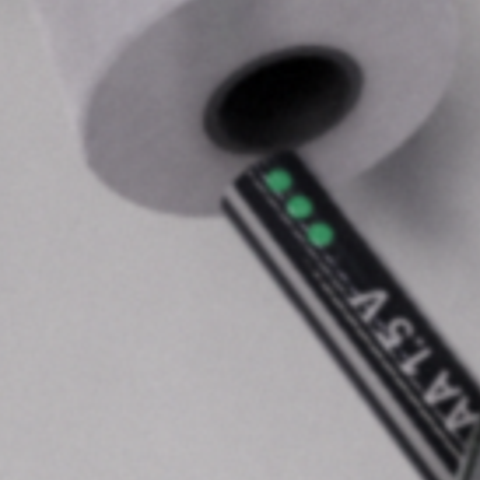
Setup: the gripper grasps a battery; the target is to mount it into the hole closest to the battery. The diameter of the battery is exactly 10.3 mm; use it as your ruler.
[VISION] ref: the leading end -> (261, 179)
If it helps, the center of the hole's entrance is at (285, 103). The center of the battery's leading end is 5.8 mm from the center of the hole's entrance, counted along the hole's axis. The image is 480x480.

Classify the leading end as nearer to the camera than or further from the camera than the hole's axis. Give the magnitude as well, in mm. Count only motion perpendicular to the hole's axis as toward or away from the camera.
further, 2.7 mm

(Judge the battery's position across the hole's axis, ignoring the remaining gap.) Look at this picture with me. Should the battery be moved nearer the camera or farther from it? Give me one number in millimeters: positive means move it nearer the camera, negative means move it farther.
+2.7 mm

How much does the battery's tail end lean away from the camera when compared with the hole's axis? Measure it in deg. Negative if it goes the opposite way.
9

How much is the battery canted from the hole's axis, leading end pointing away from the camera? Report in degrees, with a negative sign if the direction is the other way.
-9

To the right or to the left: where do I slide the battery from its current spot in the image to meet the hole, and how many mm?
To the right, 5.5 mm

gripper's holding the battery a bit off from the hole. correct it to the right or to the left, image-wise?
to the right

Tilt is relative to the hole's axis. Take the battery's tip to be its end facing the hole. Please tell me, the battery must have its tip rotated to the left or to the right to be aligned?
To the right.

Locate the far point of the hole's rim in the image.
(300, 138)

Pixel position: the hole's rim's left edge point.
(220, 129)

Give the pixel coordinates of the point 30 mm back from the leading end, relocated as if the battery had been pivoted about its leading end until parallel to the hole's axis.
(373, 435)
